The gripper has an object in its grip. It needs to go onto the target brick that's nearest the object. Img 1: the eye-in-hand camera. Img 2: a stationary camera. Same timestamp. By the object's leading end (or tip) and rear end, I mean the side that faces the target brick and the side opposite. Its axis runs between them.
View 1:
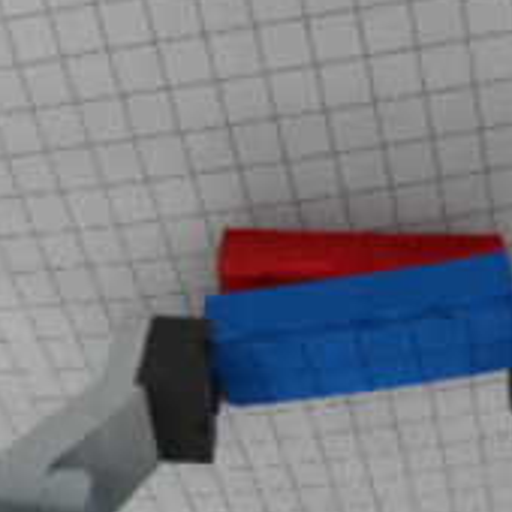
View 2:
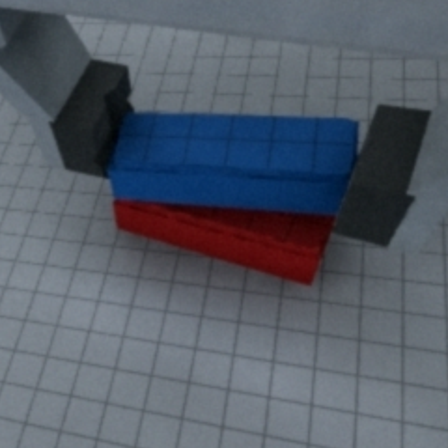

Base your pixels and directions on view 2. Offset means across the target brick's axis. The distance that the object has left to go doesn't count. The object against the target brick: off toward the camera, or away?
away

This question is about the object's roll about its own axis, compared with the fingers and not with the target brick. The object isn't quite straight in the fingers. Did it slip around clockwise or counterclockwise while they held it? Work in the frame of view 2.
It slipped around counterclockwise, 11.5 degrees.

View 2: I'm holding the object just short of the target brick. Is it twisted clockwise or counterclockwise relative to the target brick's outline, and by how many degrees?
Counterclockwise, 12.9 degrees.

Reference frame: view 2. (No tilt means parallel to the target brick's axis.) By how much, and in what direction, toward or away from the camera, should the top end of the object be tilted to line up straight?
4.2° away from the camera

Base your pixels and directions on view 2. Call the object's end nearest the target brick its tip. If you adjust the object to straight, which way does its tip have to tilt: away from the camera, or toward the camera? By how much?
Toward the camera, 4.2 degrees

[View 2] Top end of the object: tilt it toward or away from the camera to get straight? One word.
away

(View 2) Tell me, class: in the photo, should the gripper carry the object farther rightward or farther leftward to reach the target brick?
It should carry it farther leftward.
